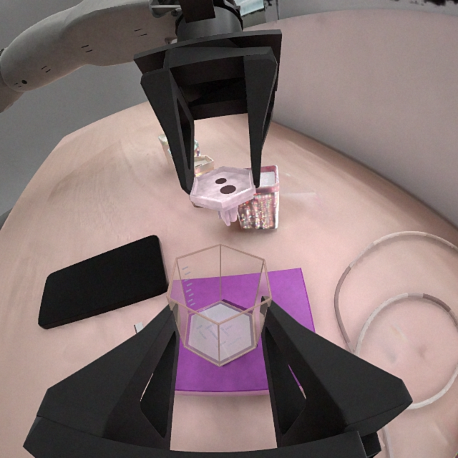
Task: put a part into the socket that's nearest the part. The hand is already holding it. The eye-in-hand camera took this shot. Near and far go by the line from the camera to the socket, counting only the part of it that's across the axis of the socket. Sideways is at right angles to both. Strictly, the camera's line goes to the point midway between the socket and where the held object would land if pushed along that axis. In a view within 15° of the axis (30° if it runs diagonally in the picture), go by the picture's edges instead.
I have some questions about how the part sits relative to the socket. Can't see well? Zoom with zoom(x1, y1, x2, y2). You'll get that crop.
zoom(140, 280, 310, 450)
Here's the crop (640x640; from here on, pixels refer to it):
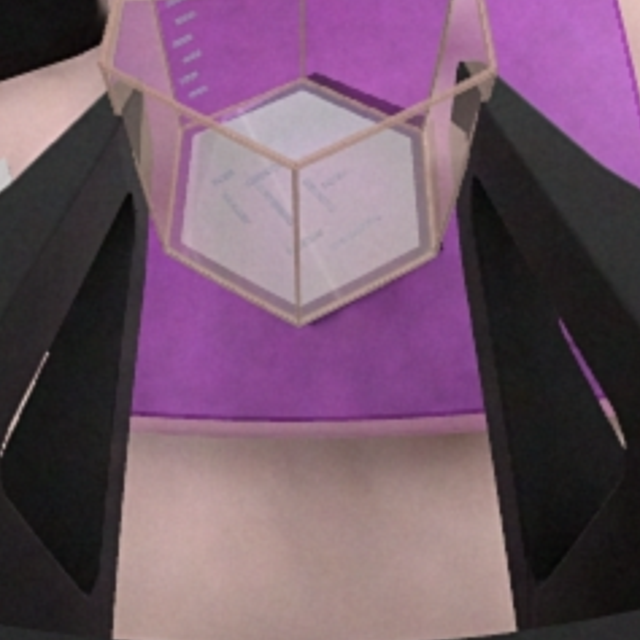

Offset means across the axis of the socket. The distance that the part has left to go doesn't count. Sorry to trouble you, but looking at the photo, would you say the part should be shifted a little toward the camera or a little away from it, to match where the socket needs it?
away

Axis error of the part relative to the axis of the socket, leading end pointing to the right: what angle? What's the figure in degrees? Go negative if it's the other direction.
-13
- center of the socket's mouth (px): (314, 191)
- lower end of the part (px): (301, 194)
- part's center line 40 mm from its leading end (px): (299, 10)
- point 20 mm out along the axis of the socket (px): (289, 139)
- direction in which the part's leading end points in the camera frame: [-0.02, 0.83, 0.55]
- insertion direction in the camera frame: [0.15, 0.73, 0.67]
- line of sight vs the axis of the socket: 25 deg
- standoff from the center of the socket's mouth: 11.9 mm
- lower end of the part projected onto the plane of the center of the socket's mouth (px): (315, 221)
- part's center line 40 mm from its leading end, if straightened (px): (234, 57)
